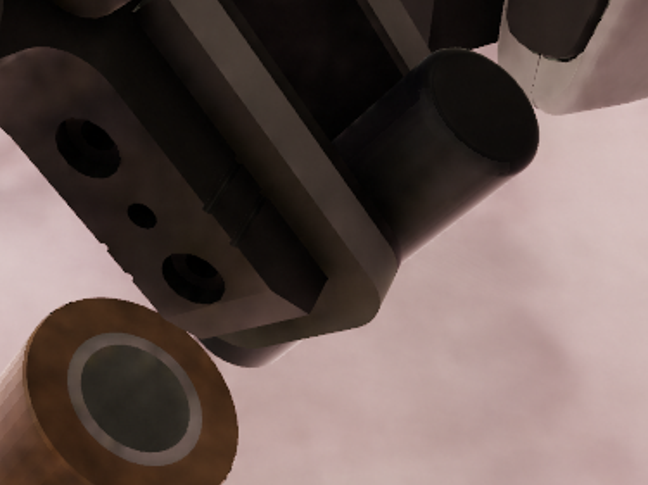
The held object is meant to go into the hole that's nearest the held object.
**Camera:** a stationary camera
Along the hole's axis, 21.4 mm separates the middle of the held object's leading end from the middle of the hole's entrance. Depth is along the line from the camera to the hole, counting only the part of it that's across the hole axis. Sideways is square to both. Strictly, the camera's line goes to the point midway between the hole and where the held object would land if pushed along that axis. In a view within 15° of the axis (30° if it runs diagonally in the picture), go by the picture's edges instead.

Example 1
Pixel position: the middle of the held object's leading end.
[237, 310]
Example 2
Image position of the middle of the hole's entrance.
[136, 397]
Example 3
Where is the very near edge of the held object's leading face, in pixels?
[201, 345]
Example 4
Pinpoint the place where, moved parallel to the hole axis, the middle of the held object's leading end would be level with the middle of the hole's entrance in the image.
[153, 393]
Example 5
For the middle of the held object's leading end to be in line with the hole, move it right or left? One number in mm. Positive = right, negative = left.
-1
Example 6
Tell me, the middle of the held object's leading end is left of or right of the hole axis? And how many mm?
Right, 1 mm
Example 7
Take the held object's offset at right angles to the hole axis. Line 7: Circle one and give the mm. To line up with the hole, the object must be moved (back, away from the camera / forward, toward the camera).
Forward, toward the camera, 3 mm
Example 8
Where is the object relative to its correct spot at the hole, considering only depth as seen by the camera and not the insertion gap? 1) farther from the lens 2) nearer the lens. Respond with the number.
1
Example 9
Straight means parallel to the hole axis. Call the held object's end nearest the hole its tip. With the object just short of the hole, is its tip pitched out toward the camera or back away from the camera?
Back away from the camera
